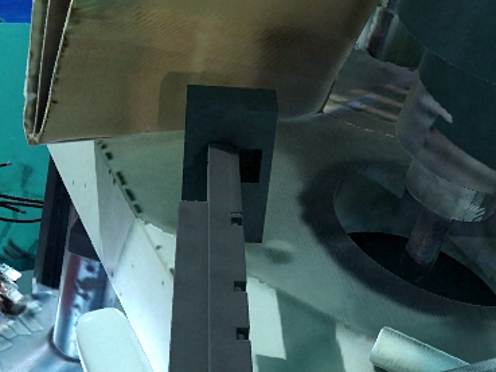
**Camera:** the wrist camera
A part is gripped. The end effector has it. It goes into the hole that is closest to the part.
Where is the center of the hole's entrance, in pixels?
[242, 165]
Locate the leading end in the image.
[222, 158]
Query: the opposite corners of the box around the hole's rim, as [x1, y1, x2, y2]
[223, 147, 262, 183]
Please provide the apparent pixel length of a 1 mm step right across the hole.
2.5
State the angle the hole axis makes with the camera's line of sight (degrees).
33
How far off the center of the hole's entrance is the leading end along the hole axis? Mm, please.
4.7 mm
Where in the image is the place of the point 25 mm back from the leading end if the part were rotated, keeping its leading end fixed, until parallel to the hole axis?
[223, 194]
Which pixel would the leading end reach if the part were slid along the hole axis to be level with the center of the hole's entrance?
[222, 152]
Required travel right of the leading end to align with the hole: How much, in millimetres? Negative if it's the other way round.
8.1
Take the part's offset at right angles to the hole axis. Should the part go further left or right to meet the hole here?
right
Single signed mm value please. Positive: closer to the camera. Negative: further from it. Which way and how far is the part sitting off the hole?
7.0
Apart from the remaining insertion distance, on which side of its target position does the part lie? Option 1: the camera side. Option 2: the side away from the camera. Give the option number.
1
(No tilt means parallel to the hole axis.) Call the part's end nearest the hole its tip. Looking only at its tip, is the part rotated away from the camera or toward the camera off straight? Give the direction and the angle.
Away from the camera, 3°
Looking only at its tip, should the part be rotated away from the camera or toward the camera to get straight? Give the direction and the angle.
Toward the camera, 3°
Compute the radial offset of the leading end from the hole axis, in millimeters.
10.7
